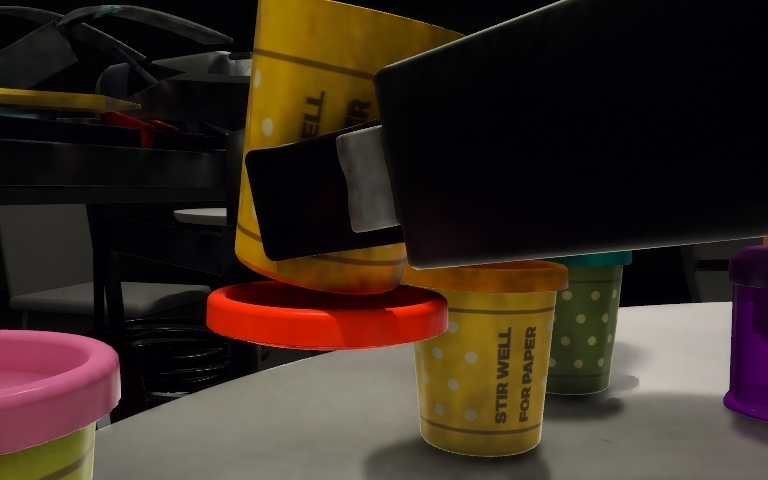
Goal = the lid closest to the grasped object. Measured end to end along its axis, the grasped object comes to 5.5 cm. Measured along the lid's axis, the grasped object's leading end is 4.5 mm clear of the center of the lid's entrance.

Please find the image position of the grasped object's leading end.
(317, 270)
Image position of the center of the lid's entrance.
(329, 294)
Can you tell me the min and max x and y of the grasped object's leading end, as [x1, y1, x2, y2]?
[233, 245, 398, 298]
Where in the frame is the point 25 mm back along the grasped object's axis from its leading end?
(340, 159)
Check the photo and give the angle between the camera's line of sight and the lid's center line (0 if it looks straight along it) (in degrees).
82
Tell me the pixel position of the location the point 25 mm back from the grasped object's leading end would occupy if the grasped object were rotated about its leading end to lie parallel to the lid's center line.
(317, 156)
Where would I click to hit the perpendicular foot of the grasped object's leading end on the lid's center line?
(329, 273)
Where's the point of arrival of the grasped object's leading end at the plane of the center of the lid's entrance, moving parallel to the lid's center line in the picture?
(317, 290)
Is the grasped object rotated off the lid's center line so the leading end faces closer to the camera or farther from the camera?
farther
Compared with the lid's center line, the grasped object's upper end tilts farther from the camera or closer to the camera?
closer
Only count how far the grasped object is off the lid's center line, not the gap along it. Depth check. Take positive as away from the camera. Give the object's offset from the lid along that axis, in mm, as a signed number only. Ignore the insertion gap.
+6.4
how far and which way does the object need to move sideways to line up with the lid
2.7 mm right
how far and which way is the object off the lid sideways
2.7 mm left
